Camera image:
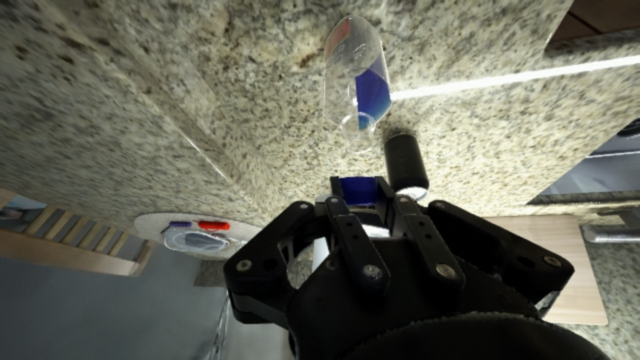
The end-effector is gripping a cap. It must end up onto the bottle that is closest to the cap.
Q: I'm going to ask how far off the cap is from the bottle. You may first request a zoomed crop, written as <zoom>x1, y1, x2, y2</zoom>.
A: <zoom>300, 110, 410, 220</zoom>
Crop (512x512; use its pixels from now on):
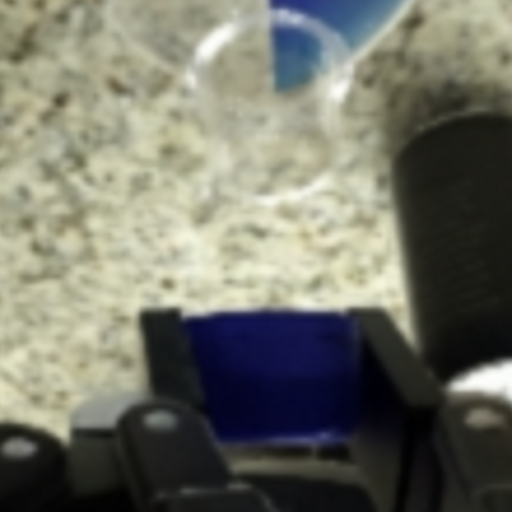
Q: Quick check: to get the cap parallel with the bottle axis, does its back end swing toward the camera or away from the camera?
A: toward
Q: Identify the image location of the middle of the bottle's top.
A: (273, 157)
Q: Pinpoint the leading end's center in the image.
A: (265, 321)
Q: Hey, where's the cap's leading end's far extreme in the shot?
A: (268, 331)
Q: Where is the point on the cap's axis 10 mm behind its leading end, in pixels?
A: (266, 381)
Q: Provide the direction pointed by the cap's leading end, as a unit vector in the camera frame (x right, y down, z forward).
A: [0.00, -0.99, 0.12]
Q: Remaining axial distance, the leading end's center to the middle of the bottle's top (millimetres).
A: 38 mm
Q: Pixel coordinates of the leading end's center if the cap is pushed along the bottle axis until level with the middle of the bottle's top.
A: (255, 153)
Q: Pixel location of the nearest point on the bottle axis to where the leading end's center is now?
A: (285, 325)
